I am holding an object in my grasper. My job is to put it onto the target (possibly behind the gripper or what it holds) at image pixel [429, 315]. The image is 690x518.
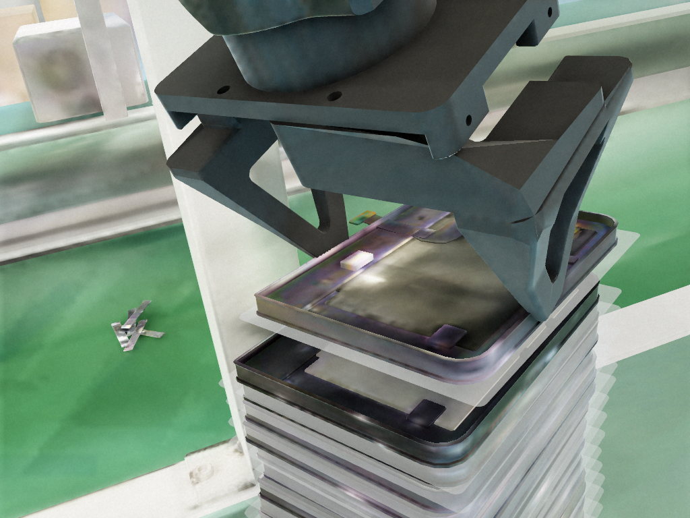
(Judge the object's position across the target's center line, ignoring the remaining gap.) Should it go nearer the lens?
Yes
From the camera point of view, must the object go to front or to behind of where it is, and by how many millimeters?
To front, 12 mm
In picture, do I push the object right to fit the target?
No
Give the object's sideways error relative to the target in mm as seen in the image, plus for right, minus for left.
+8 mm
